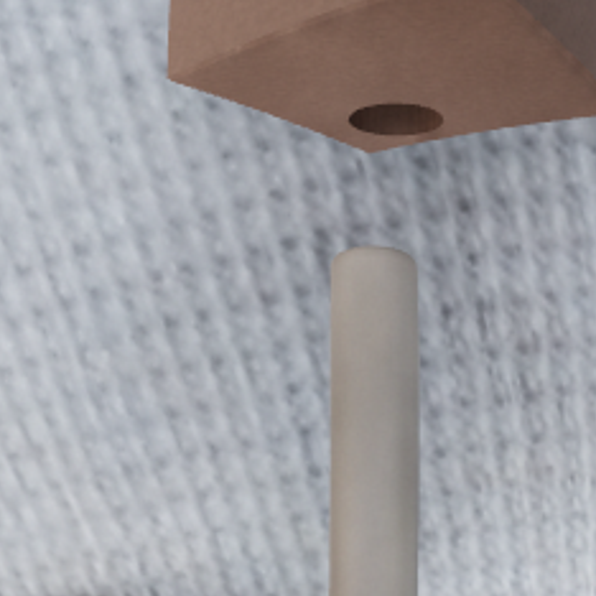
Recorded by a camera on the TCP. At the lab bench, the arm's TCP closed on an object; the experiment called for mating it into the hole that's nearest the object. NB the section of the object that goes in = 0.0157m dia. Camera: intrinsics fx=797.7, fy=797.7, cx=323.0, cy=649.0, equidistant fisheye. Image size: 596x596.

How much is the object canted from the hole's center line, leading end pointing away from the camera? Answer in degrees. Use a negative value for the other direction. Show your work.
If it were straight, the object would be seen about 78° from end-on
It's seen about 70° from end-on
Its rear end leans 78 - 70 = 8° toward the camera, so its leading end points away from the camera
=> +8
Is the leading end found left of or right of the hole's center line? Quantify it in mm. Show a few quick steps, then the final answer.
Leading end at (373, 255), hole at (396, 120)
Gap along the axis ≈ 25.3 mm
Pushed straight in, it lands at (371, 127)
Its miss has a component of 24.7 px left
Scale that way ≈ 5.62 px/mm
Offset = 24.7 / 5.62 = 4.4 mm
=> 4.4 mm left
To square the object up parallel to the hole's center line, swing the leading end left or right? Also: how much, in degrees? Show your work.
Leading end at (373, 255)
50 mm back along its center line: (374, 532)
If it were straight, that would be at (375, 529)
The difference has a component of 0.4 px left
At about 5.63 px/mm, that's 0.4 / 5.63 = 0.1 mm
Its rear end leans asin(0.1 / 50) = 0° that way
=> 0°
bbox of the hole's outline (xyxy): [348, 103, 443, 135]
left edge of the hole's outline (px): (347, 120)
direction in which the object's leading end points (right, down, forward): [0.00, -0.99, -0.14]
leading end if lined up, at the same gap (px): (398, 251)
